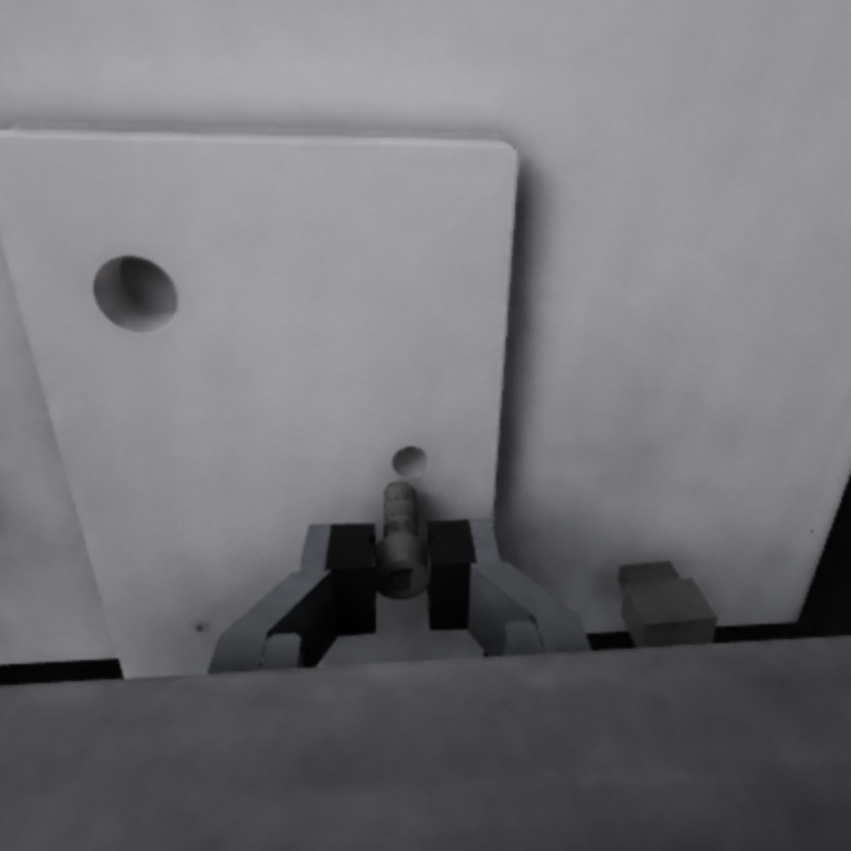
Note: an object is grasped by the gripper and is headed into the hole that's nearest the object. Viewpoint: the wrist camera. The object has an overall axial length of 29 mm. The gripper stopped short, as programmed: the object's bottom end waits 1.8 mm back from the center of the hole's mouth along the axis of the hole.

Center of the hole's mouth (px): (410, 462)
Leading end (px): (400, 492)
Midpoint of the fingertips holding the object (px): (400, 541)
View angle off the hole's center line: 32.3°
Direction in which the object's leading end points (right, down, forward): [-0.08, -0.52, 0.85]
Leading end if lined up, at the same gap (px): (410, 466)
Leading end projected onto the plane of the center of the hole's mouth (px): (399, 488)
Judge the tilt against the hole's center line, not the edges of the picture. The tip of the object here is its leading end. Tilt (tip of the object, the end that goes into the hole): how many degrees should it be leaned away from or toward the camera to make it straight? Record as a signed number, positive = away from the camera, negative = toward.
6.0°
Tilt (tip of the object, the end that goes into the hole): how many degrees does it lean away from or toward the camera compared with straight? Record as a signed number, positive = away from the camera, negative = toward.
-6.0°
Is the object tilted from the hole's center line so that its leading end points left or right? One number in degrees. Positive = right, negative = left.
0.7
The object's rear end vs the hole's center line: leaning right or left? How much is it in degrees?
0.7° left
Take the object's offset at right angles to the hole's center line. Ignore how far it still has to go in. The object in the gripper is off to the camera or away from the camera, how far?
Away from the camera, 8 mm.
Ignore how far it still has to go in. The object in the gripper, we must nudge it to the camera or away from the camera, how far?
To the camera, 8 mm.
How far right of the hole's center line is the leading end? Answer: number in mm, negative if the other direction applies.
-3
